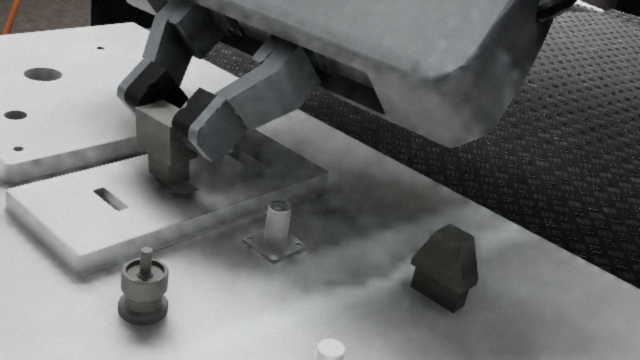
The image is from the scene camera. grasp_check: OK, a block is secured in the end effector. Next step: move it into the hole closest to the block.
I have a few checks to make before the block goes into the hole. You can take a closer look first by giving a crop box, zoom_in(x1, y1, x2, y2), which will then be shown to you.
zoom_in(100, 110, 230, 240)
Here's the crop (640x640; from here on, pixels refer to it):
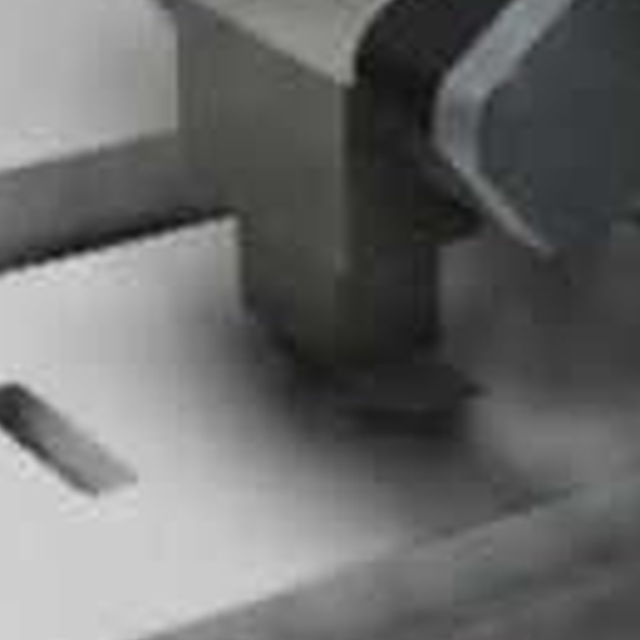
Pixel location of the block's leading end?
(332, 320)
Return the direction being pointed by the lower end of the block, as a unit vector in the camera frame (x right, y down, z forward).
[-0.09, 0.87, 0.49]
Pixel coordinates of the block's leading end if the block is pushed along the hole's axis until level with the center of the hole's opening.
(330, 349)
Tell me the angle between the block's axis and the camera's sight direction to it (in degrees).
61°
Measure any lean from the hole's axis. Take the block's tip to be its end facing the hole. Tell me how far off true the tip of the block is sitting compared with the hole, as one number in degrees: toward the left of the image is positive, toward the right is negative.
-4°
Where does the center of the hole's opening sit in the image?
(364, 355)
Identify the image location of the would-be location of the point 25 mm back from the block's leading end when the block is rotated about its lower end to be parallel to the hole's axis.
(353, 23)
